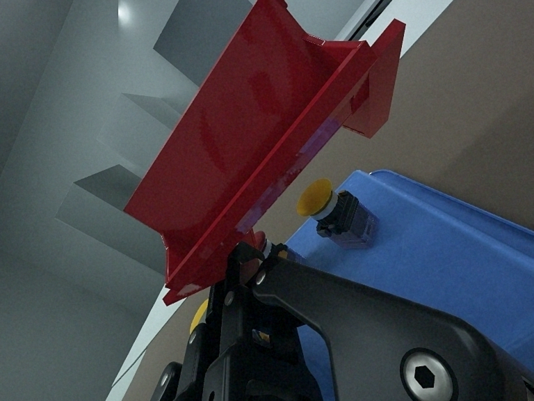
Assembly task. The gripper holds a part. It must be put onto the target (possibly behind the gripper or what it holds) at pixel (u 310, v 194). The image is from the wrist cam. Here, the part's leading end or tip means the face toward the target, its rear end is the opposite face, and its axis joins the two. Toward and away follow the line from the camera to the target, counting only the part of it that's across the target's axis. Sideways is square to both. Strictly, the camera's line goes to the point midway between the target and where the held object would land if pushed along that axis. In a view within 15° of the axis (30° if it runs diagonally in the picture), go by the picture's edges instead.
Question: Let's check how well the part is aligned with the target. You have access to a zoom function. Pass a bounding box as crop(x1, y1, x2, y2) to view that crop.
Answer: crop(100, 30, 410, 340)
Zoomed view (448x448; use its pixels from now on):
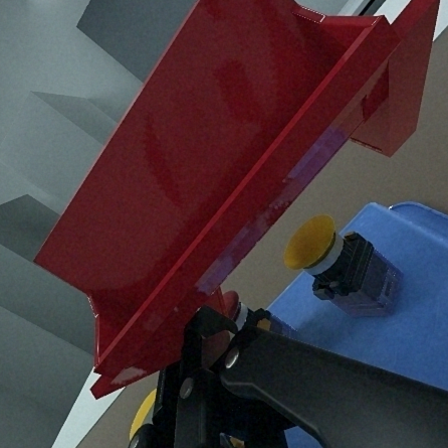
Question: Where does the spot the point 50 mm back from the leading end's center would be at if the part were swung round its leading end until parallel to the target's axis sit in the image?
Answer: [183, 128]
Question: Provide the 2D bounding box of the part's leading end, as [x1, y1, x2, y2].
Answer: [188, 93, 418, 346]
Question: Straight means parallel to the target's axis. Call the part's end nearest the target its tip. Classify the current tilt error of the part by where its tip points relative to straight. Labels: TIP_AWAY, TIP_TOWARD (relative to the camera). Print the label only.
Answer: TIP_AWAY
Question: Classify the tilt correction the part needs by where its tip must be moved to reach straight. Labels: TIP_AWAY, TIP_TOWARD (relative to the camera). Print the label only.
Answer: TIP_TOWARD
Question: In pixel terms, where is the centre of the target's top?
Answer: [303, 237]
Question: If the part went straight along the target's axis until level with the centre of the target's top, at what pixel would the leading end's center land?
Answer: [308, 231]
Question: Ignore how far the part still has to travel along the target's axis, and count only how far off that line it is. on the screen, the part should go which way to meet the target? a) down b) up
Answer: a
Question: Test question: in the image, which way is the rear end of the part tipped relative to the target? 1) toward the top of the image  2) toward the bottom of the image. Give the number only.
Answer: 2
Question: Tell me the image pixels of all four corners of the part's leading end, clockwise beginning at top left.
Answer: [280, 93], [418, 131], [215, 346], [188, 211]
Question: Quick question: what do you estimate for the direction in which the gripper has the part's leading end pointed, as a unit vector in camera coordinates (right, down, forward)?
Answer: [0.74, 0.47, 0.47]
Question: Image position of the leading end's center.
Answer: [255, 188]
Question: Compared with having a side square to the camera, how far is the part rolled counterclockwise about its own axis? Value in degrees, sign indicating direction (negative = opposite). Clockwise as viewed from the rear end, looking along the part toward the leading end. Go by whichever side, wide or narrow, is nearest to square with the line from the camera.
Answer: -6
